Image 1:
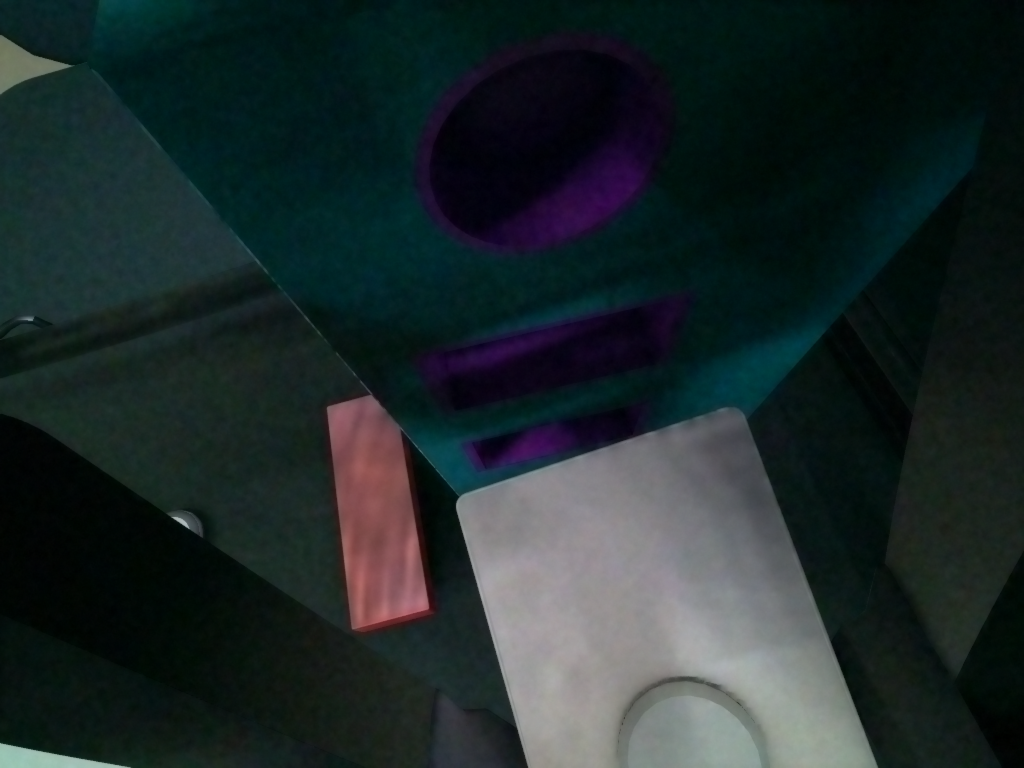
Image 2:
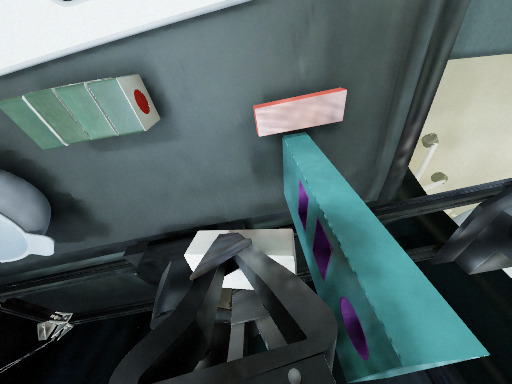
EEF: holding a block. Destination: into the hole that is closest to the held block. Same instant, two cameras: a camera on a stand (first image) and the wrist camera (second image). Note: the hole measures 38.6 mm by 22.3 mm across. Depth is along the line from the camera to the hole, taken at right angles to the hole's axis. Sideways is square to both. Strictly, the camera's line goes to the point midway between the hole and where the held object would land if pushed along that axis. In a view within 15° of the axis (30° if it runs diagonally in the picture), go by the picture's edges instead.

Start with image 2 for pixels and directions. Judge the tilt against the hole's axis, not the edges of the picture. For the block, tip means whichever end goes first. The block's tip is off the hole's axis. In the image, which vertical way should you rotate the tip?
Up
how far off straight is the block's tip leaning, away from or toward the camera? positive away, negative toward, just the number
-8.6°
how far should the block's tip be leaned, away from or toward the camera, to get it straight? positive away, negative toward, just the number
+8.6°
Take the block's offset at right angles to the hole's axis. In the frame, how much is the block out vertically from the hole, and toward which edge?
4.7 mm, toward the bottom edge
